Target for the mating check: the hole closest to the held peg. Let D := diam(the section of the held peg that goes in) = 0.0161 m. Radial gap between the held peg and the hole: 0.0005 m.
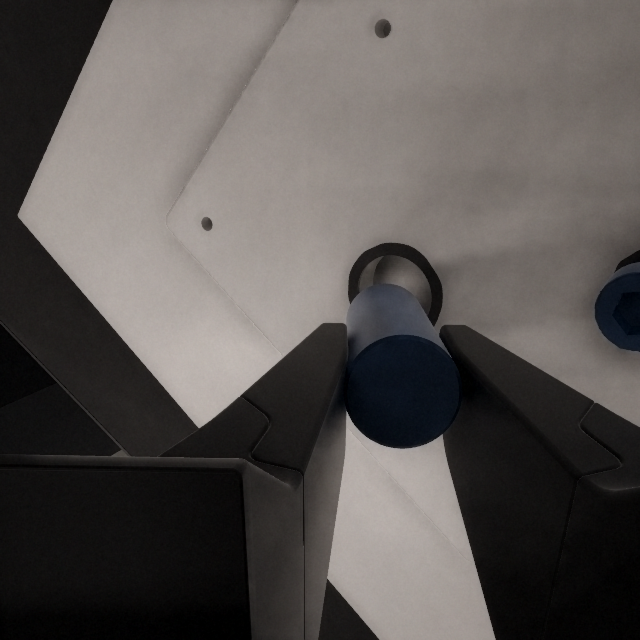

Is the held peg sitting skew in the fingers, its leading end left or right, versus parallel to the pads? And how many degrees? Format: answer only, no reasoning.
right, 2°
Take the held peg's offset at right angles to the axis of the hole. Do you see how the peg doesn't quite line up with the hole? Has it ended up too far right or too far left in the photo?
It's ended up too far right.
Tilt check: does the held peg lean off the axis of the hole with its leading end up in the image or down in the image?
down
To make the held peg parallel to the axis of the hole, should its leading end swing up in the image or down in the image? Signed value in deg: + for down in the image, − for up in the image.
-8
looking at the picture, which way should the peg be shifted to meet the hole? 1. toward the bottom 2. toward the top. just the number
2
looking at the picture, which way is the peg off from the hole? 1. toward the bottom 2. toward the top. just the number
1
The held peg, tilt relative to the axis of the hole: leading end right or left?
left
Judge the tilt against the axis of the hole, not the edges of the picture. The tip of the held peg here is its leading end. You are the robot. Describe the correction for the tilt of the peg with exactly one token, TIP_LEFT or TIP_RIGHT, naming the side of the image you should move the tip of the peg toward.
TIP_RIGHT
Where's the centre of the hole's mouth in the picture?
[393, 294]
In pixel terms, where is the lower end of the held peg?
[384, 321]
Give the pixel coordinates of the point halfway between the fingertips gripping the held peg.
[383, 353]
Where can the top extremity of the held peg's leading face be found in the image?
[385, 283]
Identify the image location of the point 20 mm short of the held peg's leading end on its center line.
[390, 342]
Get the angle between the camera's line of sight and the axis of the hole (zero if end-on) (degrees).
28°
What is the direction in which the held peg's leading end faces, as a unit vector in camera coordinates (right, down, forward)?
[0.05, -0.19, 0.98]
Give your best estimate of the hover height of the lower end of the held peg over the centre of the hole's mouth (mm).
6.4 mm
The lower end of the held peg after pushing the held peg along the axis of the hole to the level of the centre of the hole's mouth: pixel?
[397, 313]
